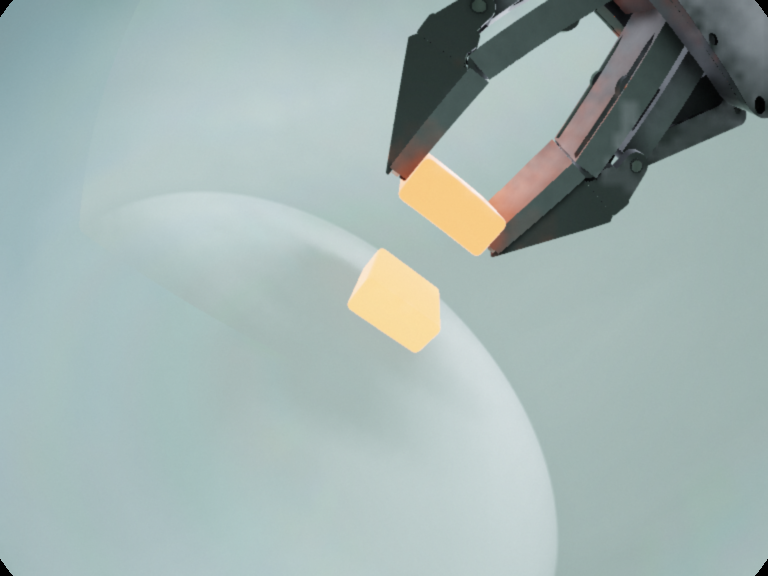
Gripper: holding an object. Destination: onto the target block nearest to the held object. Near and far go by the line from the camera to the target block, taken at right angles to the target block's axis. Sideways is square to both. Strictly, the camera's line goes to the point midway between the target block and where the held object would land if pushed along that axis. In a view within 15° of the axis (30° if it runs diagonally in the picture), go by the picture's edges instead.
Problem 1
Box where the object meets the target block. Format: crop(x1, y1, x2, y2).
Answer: crop(300, 110, 560, 370)
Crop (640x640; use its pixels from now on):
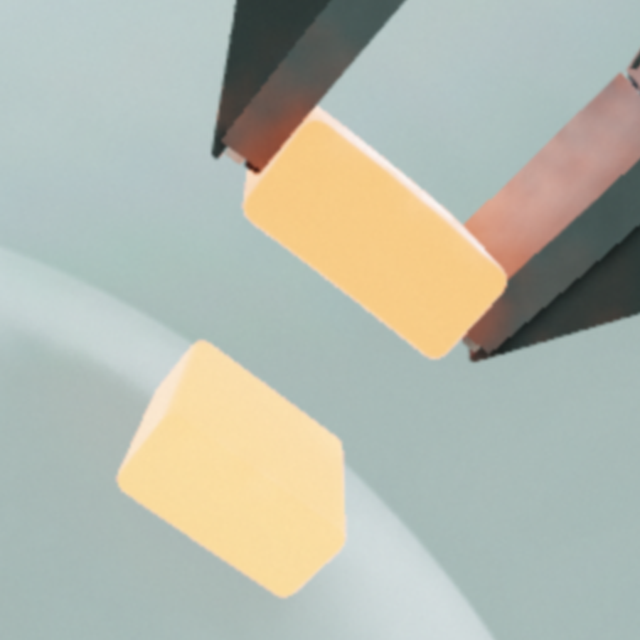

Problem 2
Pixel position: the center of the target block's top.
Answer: (270, 429)

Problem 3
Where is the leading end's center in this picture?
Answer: (331, 258)

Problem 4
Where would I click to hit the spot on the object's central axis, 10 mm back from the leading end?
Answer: (379, 201)

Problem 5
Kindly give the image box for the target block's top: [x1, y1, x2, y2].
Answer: [169, 332, 351, 544]

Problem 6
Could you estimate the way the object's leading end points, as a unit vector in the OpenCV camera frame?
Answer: [-0.59, 0.69, 0.43]

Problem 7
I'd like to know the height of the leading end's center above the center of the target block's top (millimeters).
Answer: 25.9 mm

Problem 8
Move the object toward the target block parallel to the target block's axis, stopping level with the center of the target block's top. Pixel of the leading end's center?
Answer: (217, 393)

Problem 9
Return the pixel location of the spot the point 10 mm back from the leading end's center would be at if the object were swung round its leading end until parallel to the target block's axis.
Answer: (379, 202)

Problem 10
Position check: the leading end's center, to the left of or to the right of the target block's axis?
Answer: left

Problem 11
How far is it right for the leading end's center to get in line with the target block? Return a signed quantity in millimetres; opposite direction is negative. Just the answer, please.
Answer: 9.3

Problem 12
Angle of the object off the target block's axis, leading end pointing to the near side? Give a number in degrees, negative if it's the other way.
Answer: 1

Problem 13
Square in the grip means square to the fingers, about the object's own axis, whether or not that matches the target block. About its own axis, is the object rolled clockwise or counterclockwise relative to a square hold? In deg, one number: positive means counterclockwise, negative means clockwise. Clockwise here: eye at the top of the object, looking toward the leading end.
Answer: 2

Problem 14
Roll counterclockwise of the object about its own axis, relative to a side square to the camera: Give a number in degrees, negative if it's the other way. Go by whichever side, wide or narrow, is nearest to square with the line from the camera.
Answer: 14

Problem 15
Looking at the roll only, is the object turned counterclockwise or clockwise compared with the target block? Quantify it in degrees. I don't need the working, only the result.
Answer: counterclockwise, 4°

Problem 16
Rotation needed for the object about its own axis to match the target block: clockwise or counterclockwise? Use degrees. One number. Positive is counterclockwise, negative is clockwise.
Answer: -4
